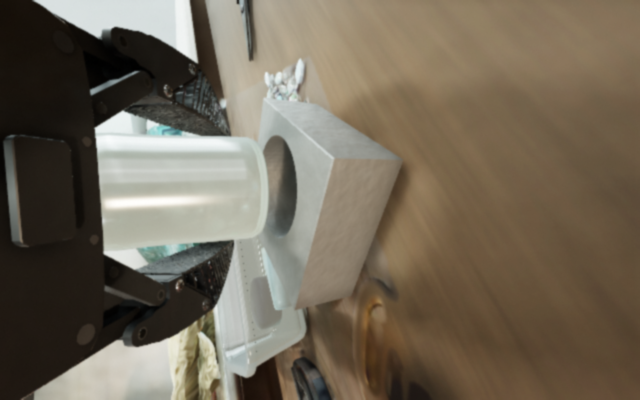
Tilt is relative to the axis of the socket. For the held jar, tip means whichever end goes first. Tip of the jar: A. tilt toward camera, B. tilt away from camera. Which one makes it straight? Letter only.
B

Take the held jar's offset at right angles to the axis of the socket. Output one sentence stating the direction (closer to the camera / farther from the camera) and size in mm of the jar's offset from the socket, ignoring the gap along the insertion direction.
The jar is 10.2 mm farther from the camera.

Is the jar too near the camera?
No

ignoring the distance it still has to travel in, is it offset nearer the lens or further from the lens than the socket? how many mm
further from the lens, 10.2 mm
